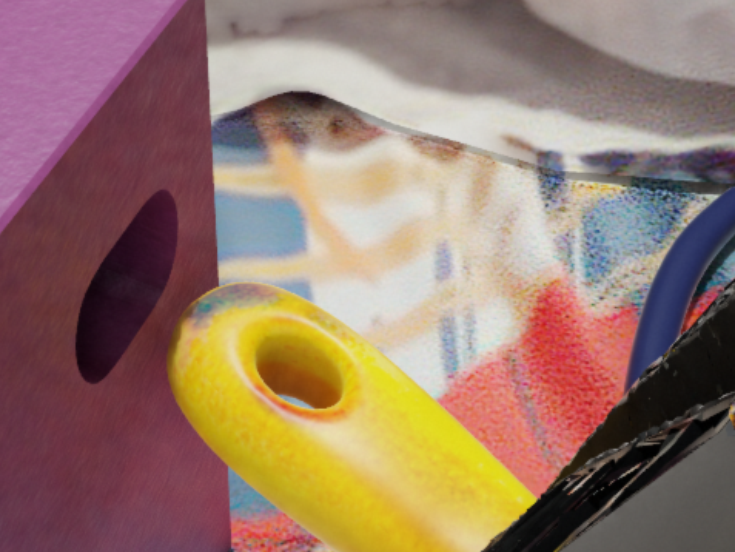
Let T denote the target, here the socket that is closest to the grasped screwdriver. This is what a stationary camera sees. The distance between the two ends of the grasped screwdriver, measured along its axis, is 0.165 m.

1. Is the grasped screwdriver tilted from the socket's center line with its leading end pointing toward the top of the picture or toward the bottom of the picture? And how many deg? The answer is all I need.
up, 17°
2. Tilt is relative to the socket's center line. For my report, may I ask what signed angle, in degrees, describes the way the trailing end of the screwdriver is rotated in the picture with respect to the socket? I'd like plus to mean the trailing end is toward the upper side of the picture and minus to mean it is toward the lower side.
-17°
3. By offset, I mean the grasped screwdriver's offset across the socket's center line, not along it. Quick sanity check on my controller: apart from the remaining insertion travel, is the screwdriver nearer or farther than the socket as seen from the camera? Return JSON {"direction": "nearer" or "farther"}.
{"direction": "farther"}
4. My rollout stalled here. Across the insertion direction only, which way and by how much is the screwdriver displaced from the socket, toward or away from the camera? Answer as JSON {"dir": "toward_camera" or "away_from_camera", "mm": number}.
{"dir": "away_from_camera", "mm": 13.7}
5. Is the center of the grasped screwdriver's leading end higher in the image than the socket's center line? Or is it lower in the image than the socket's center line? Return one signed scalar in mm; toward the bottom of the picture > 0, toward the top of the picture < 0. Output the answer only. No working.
+0.4
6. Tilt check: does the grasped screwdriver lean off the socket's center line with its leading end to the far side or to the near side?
far side
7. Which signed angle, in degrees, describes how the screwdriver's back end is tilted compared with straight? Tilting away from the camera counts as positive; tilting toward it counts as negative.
-7°
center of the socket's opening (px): [129, 286]
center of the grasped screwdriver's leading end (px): [187, 312]
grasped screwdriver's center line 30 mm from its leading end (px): [395, 485]
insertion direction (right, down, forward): [-0.91, -0.32, 0.25]
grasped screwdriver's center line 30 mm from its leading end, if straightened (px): [444, 409]
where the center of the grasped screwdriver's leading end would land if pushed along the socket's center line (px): [170, 306]
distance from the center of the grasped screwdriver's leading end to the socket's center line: 13.7 mm
